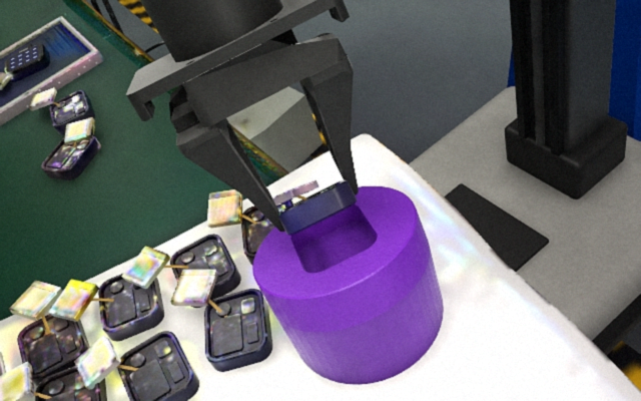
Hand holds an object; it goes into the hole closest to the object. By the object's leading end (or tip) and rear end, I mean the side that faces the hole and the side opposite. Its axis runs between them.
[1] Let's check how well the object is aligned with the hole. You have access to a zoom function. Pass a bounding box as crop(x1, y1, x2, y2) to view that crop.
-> crop(260, 140, 450, 330)
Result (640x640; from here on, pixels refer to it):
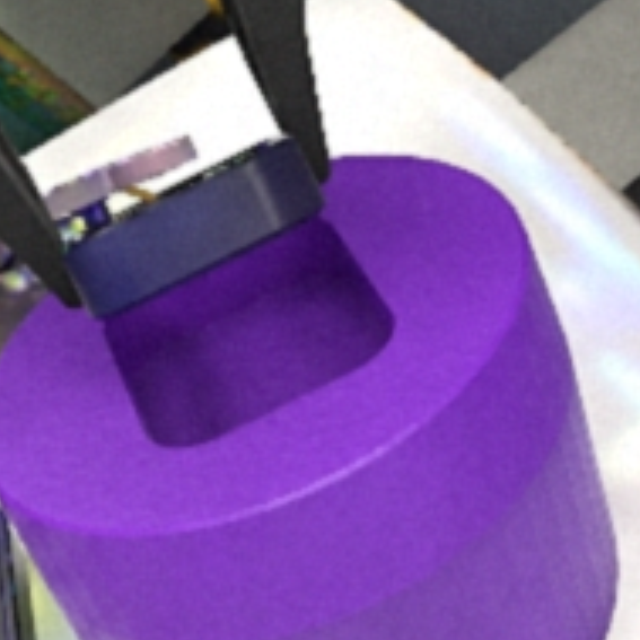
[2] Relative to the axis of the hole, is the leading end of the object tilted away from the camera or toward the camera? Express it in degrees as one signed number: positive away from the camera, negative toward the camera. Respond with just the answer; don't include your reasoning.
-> -26
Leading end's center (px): (209,260)
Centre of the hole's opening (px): (242,325)
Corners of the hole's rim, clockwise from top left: (92,309), (316,201), (412,342), (158,467)
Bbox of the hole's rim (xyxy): [92, 201, 412, 467]
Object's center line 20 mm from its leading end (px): (153,147)
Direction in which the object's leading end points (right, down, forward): [0.44, 0.89, 0.04]
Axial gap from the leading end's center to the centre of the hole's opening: 0.0135 m
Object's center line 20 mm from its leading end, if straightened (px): (162,158)
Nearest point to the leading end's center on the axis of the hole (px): (211,259)
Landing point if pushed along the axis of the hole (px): (240,325)
